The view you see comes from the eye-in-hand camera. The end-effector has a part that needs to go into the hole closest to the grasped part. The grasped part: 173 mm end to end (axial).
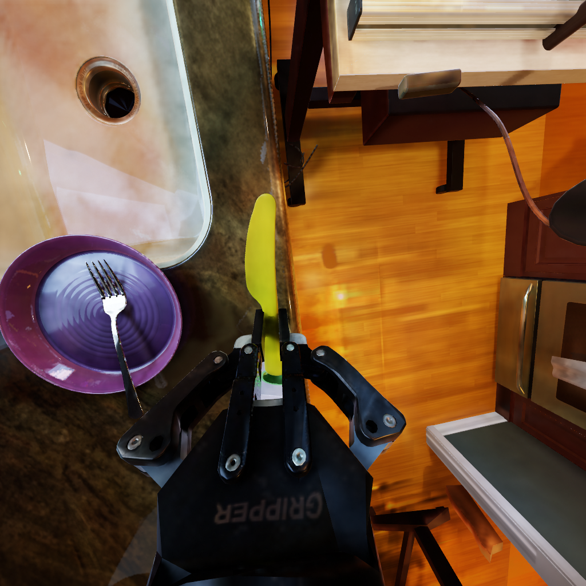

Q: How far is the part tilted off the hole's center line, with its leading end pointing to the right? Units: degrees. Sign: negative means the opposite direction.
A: 7.7
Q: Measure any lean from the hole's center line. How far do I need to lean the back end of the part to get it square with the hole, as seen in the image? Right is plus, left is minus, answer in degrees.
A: 7.7°
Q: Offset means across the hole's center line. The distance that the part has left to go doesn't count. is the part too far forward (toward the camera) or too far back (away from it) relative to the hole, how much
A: too far back, 3.1 mm
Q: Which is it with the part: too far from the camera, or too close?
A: Too far from the camera, 3.1 mm.
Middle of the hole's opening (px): [276, 377]
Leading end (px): [276, 374]
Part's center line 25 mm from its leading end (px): [275, 359]
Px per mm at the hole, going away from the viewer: 0.9
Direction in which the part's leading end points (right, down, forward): [0.00, 0.83, 0.56]
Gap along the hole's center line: 0.3 mm
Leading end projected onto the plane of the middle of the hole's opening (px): [276, 374]
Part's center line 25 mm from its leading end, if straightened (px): [278, 359]
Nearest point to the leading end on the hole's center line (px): [276, 377]
